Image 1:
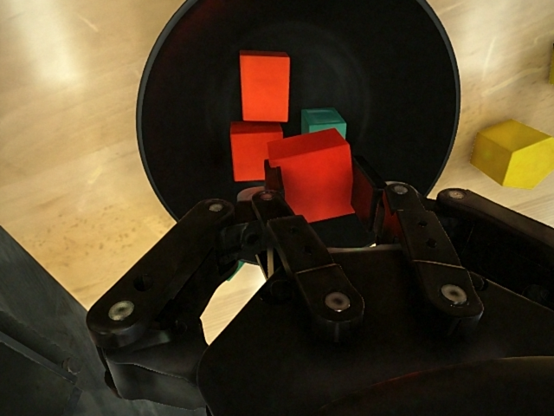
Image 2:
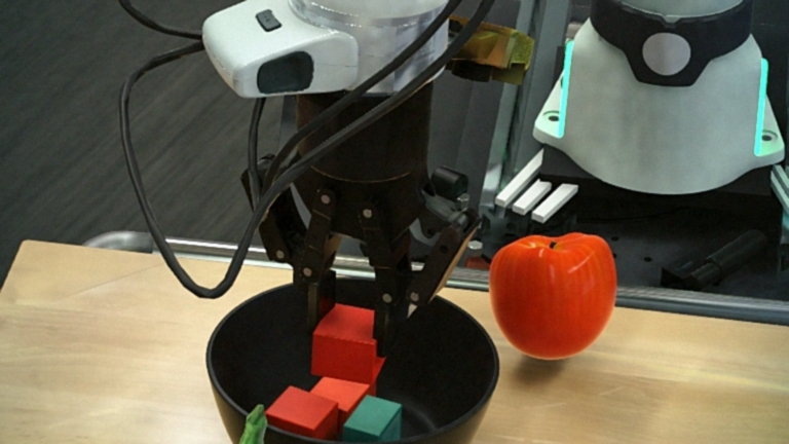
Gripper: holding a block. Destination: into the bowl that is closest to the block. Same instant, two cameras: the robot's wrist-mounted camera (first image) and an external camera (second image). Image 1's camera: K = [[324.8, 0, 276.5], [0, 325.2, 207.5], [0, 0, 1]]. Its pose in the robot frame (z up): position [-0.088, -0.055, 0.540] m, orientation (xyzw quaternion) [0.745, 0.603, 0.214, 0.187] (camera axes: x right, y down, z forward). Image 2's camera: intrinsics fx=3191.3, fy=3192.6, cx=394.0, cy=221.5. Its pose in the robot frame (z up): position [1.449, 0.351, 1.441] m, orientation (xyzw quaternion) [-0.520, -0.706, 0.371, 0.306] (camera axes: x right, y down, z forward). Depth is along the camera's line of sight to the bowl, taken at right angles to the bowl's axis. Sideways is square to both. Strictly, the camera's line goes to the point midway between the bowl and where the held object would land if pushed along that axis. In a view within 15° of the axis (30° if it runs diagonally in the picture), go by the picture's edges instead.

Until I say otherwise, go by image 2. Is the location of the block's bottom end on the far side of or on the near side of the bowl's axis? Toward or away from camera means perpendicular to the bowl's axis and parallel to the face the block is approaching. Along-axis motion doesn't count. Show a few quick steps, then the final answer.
Image 2: leading end at (349, 364), bowl at (353, 357)
Image 1: leading end at (306, 166), bowl at (303, 150)
Let g be the gap along the axis, d the offset away from image 2's camera, and s the offset to the right in image 2
s ≈ -1.7 mm
In image 2 it looks -3.9 mm out along the axis: 0.82 g + 0.57 d = -3.9
In image 1 it looks 8.6 mm out along the axis: 0.42 g - 0.91 d - 0.04 s = 8.6
Solving: g = 1.3 mm, d = -8.8 mm
So: Near side
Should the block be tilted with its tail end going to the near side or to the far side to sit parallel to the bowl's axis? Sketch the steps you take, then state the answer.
If it were straight, the block would be seen about 55° from end-on
It's seen about 58° from end-on
Its tail end leans 58 - 55 = 3° to the far side, so its leading end points to the near side
So: Near side
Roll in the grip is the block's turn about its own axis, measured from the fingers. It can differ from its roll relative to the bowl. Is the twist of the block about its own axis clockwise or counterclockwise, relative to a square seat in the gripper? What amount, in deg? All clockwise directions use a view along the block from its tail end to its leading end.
Counterclockwise, 12°
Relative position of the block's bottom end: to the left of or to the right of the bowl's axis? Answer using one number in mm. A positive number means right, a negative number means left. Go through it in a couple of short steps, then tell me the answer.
Leading end at (349, 364), bowl at (353, 357)
Gap along the axis ≈ 1.3 mm
Pushed straight in, it lands at (349, 366)
Its miss has a component of 3.0 px left
Scale that way ≈ 1.73 px/mm
Offset = 3.0 / 1.73 = 1.7 mm
So: -1.7
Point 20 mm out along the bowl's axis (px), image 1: (309, 166)
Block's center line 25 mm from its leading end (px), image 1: (314, 185)
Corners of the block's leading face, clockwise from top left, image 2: (327, 343), (388, 353), (372, 386), (310, 375)
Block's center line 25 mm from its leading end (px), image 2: (351, 327)
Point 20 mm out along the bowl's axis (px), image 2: (354, 329)
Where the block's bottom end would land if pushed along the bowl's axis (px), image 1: (306, 165)
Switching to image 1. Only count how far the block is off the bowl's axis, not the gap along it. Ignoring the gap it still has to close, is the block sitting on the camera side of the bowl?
No
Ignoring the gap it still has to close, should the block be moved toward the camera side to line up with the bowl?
Yes
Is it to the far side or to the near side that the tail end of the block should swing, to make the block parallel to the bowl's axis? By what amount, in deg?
Far side, 4°
